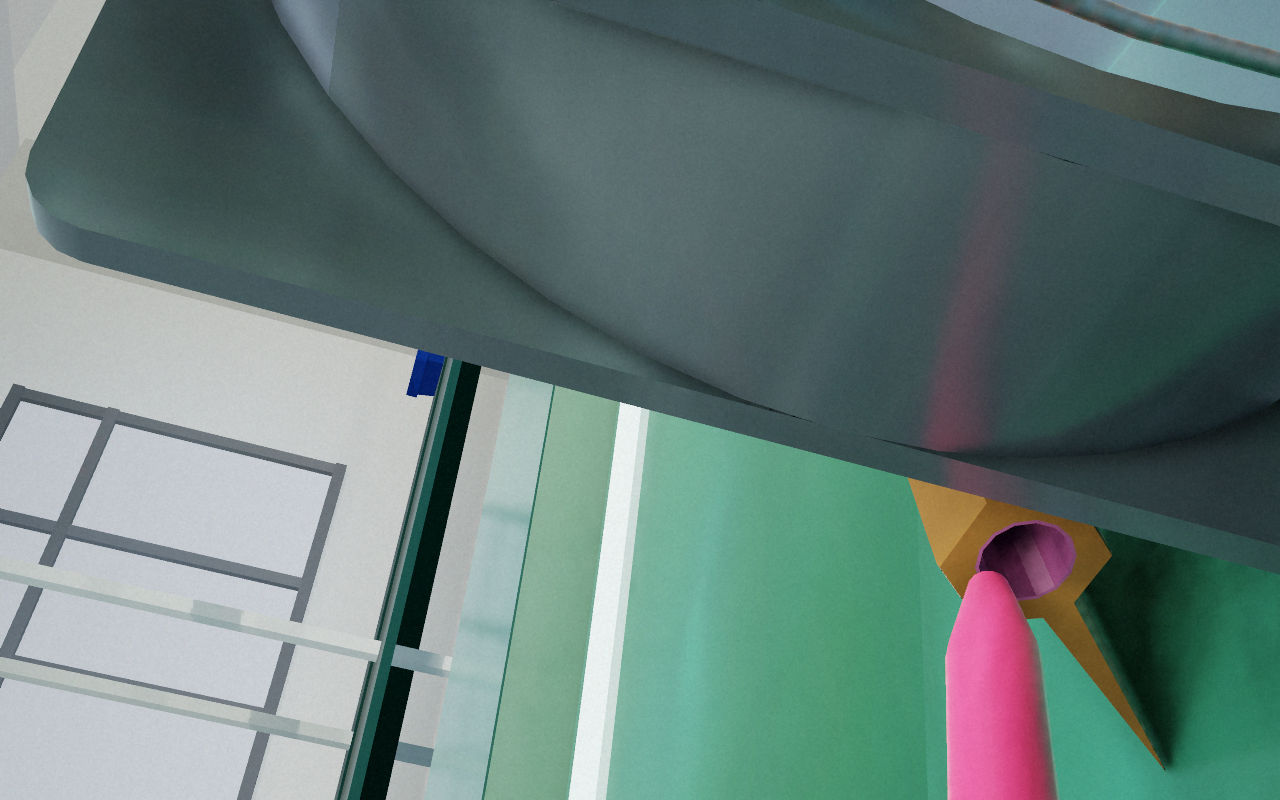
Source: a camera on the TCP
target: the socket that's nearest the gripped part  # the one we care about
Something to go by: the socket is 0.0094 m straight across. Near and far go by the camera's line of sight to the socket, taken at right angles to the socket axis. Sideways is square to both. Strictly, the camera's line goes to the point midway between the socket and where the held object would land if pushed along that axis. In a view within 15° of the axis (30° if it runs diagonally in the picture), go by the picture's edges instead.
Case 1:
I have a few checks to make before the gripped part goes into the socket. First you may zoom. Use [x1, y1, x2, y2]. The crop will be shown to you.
[780, 370, 1210, 800]
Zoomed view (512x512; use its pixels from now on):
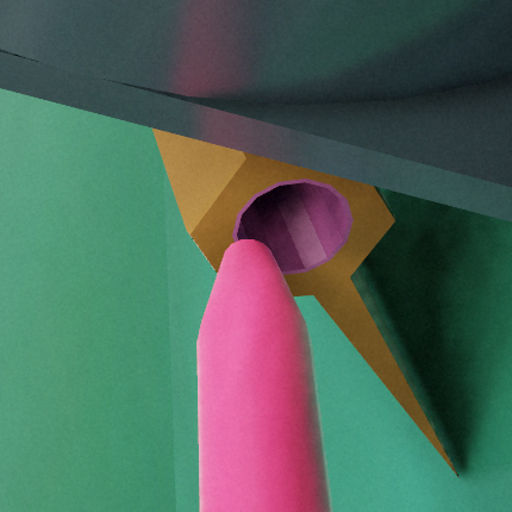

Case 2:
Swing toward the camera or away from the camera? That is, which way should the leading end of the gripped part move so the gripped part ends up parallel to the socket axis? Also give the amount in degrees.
9.4 degrees toward

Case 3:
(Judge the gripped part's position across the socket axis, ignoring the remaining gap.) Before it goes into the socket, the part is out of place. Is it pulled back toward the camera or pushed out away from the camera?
Pulled back

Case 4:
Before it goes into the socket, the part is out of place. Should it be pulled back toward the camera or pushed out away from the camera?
Pushed out
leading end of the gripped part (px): [248, 259]
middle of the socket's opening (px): [292, 227]
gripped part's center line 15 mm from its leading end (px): [256, 370]
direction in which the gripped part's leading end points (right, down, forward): [0.19, -0.42, 0.89]
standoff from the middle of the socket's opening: 5.3 mm
